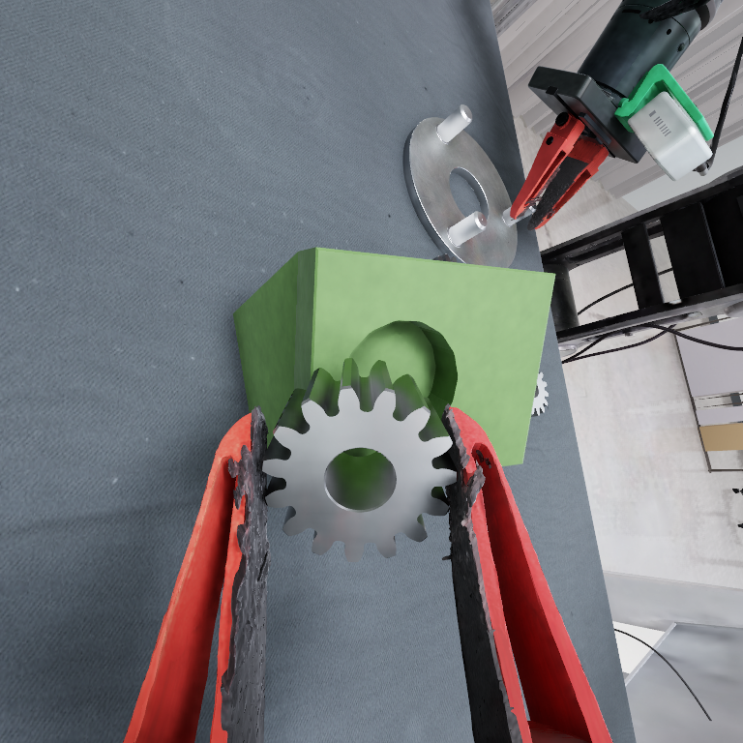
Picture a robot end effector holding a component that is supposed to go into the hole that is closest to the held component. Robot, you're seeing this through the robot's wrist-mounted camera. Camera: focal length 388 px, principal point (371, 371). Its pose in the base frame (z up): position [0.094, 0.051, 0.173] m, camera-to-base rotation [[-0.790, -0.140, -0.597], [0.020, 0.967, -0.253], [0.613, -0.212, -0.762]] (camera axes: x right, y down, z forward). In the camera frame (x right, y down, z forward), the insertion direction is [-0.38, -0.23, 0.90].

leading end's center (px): (359, 431)
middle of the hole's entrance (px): (402, 385)

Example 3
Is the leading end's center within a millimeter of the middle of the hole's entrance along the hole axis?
no
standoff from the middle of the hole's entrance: 19 mm
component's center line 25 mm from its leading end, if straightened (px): (398, 473)
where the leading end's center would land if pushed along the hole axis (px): (339, 410)

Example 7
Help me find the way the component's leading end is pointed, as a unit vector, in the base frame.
[-0.51, -0.50, -0.70]

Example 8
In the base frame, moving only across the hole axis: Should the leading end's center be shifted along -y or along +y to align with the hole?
-y

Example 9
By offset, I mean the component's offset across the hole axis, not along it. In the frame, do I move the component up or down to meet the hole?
up

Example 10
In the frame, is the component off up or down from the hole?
down

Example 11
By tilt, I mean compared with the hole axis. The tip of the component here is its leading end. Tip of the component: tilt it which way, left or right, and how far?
20° to the left

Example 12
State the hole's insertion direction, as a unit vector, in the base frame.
[-0.21, -0.46, -0.87]

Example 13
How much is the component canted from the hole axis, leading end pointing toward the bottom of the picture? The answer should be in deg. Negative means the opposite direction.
-1
